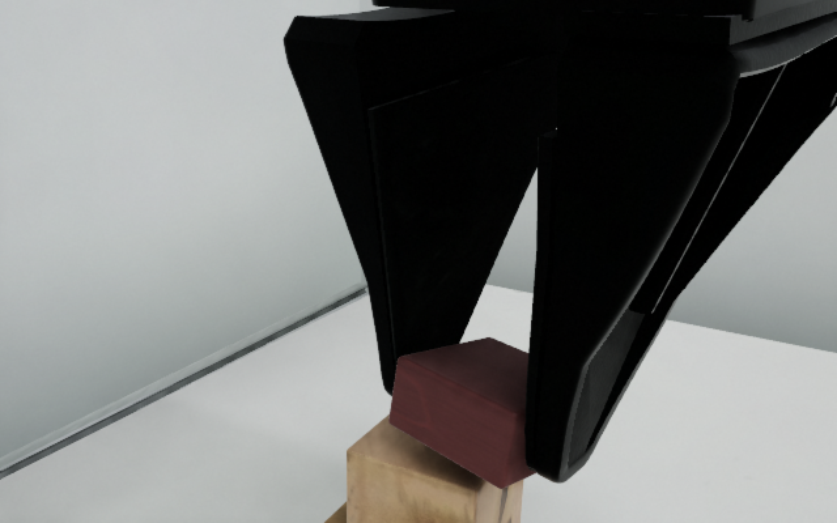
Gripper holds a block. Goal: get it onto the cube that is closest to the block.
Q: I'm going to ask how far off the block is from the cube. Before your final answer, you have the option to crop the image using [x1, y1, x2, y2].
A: [290, 33, 780, 523]
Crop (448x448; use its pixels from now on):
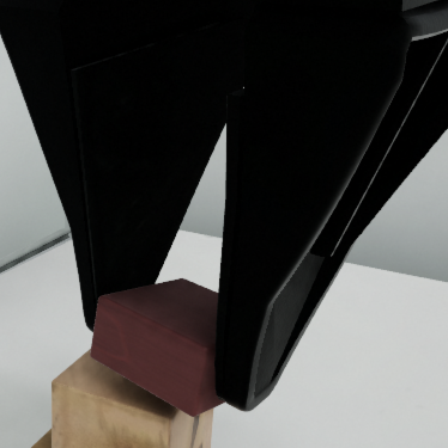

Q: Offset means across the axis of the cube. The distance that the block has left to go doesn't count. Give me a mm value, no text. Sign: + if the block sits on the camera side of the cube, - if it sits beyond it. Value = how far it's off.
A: 7

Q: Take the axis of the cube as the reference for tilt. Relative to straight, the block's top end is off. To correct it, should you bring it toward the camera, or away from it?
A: toward

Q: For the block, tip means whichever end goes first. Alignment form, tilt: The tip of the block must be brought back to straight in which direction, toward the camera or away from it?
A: The tip must be brought back 4.5° away from the camera.

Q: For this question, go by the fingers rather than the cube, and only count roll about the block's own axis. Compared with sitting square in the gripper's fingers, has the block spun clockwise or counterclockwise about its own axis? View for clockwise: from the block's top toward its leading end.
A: Clockwise

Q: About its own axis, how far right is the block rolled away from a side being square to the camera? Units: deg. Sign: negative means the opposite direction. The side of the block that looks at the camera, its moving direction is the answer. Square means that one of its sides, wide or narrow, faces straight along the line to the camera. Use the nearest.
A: -34.2

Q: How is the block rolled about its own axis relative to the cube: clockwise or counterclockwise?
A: Clockwise

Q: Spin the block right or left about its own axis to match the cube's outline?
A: Right

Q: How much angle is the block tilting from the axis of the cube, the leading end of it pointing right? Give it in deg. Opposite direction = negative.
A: -7.2

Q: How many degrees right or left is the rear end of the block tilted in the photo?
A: 7.2° right.

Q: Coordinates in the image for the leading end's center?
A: [181, 369]

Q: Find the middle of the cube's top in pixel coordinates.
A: [137, 367]

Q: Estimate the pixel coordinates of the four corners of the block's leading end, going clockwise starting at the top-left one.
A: [87, 357], [172, 331], [273, 381], [193, 419]

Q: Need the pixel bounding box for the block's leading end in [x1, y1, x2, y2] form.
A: [87, 331, 273, 419]

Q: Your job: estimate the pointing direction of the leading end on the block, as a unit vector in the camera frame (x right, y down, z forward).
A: [-0.15, 0.96, 0.22]

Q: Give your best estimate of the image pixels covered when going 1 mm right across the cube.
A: 4.3

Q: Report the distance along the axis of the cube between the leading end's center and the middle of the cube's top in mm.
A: 4 mm

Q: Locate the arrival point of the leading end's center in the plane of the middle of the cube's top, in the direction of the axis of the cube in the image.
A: [180, 387]

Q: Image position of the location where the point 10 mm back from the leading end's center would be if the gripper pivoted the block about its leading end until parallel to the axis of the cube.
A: [183, 328]

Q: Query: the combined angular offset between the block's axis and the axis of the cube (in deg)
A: 8.5 degrees
